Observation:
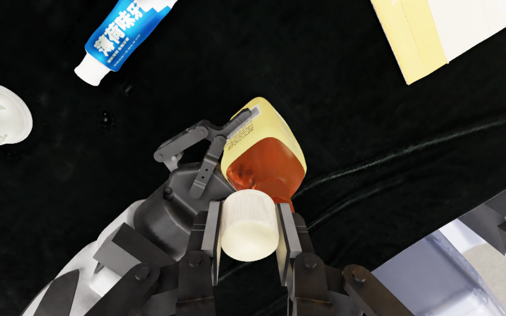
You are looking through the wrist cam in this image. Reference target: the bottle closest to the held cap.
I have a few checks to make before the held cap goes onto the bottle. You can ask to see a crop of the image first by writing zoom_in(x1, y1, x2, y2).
zoom_in(160, 120, 330, 290)
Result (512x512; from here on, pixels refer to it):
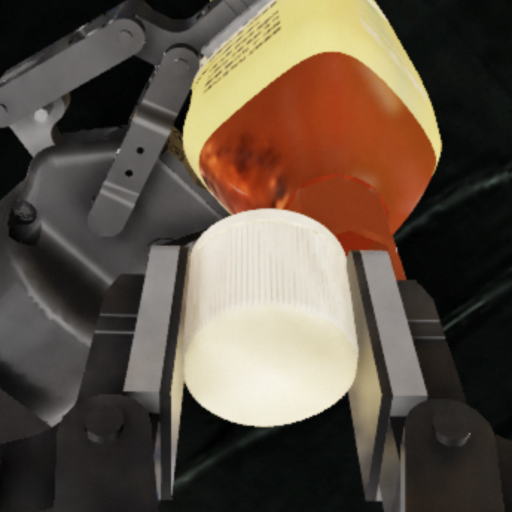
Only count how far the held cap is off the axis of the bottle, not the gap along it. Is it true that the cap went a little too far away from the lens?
No
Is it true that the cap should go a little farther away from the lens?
Yes
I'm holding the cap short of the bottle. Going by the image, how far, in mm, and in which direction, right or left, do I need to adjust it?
14.8 mm, right
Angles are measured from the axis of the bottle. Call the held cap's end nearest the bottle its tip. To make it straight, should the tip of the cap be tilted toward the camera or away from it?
The tip should be tilted 8° away from the camera.
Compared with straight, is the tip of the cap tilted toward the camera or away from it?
The tip is tilted 8° toward the camera.
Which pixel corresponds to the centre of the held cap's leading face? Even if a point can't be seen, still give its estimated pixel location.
(268, 269)
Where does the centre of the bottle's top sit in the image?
(345, 278)
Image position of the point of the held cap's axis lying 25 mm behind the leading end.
(271, 370)
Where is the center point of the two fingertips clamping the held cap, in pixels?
(268, 311)
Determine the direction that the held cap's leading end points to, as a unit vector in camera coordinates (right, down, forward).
[-0.03, -0.51, 0.86]
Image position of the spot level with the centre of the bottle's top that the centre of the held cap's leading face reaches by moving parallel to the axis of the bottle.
(268, 258)
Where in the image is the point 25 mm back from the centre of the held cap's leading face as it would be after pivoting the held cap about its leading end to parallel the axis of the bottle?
(273, 353)
